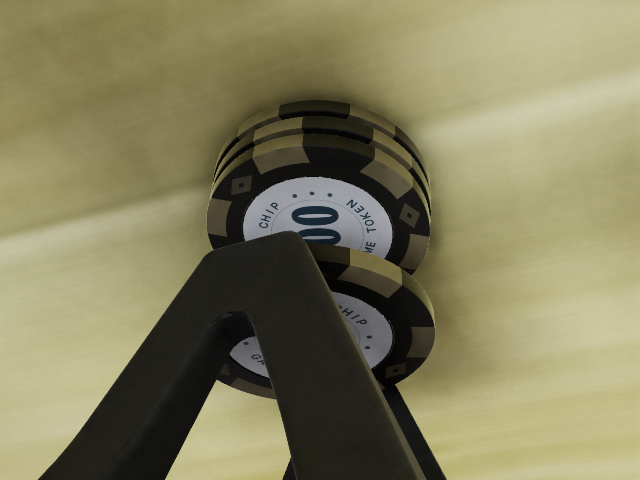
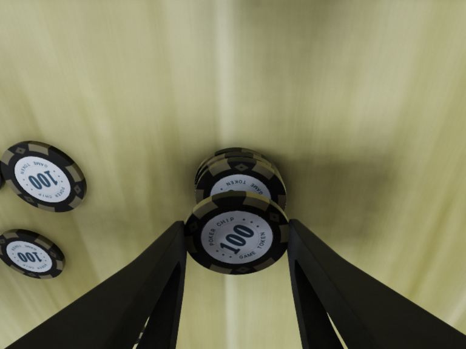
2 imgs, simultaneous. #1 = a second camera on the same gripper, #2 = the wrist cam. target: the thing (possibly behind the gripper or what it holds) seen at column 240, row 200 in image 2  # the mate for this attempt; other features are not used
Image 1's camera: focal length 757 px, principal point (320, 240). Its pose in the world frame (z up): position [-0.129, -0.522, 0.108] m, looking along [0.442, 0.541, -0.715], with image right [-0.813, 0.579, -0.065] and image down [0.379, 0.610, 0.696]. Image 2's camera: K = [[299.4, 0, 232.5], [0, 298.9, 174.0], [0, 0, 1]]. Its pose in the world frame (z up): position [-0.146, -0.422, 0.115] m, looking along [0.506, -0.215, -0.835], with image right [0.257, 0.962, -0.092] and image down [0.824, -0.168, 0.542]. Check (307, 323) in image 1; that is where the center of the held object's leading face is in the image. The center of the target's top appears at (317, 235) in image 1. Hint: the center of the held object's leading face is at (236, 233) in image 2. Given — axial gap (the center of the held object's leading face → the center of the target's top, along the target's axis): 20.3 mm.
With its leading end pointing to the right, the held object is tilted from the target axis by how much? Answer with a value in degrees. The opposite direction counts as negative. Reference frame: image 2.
-6
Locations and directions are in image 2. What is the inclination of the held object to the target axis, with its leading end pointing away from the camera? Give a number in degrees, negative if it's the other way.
2
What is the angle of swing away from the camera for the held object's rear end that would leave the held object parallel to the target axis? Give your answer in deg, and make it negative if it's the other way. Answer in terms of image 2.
2
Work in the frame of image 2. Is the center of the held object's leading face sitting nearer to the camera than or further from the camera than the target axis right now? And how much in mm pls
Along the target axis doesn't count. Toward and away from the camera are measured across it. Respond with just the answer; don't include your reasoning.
further, 0.3 mm
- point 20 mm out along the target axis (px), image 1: (309, 321)
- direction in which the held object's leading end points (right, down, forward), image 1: [0.01, -0.76, 0.65]
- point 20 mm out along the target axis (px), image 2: (236, 232)
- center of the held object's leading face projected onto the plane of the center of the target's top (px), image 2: (240, 200)
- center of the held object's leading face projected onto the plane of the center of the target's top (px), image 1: (316, 235)
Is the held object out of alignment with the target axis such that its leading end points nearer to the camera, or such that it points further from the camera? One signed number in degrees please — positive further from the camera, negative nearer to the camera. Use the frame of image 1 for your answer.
-5
